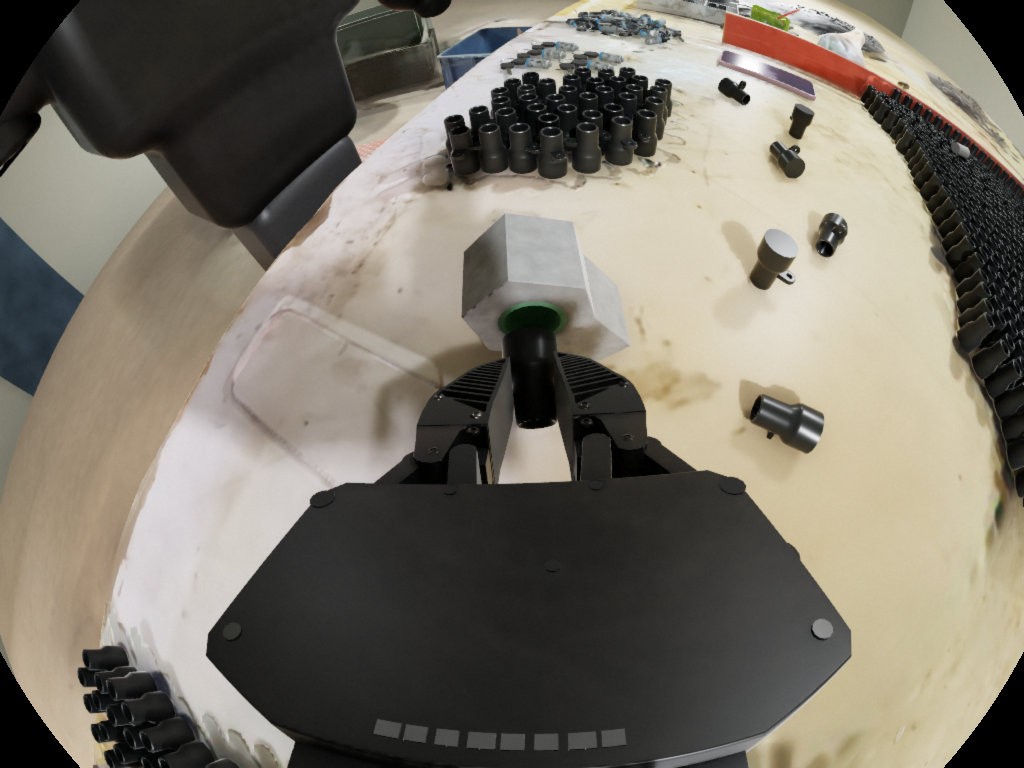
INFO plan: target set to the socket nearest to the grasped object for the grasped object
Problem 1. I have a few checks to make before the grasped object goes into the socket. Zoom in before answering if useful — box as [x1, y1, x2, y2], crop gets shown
[410, 260, 600, 450]
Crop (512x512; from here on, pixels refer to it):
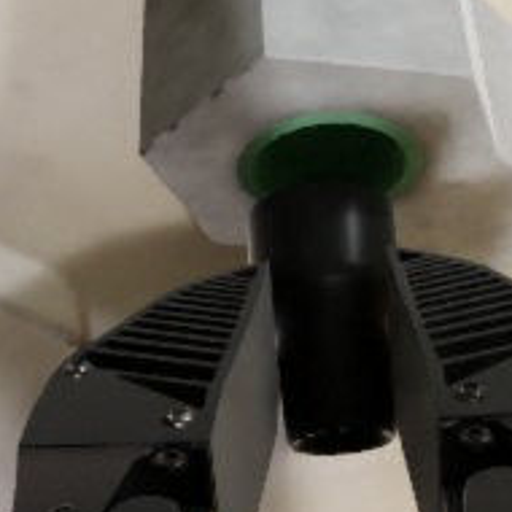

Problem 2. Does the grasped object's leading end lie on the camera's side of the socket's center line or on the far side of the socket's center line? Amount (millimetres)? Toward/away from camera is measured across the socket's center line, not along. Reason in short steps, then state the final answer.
Leading end at [320, 216], socket at [330, 168]
Gap along the axis ≈ 6.3 mm
Pushed straight in, it lands at [318, 187]
Its miss has a component of 18.0 px away from the camera
Scale that way ≈ 3.07 px/mm
Offset = 18.0 / 3.07 = 5.9 mm
Answer: far side, 5.9 mm

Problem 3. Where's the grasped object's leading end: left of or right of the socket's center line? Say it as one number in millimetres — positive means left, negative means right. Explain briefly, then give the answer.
Leading end at [320, 216], socket at [330, 168]
Gap along the axis ≈ 6.3 mm
Pushed straight in, it lands at [318, 187]
Its miss has a component of 13.1 px left
Scale that way ≈ 5.63 px/mm
Offset = 13.1 / 5.63 = 2.3 mm
Answer: +2.3

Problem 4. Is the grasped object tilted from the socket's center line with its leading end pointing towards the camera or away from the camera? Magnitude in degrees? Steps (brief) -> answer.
Leading end at [320, 216]
30 mm back along its center line: [336, 377]
If it were straight, that would be at [331, 372]
The difference has a component of 6.1 px away from the camera
At about 2.31 px/mm, that's 6.1 / 2.31 = 2.6 mm
Its tail end leans asin(2.6 / 30) = 5° that way, so its leading end points towards the camera
Answer: towards, 5 degrees
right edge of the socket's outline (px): [406, 162]
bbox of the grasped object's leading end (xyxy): [246, 181, 394, 247]
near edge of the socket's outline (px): [326, 122]
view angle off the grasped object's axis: 64 degrees
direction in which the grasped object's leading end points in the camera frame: [-0.07, -0.94, 0.34]
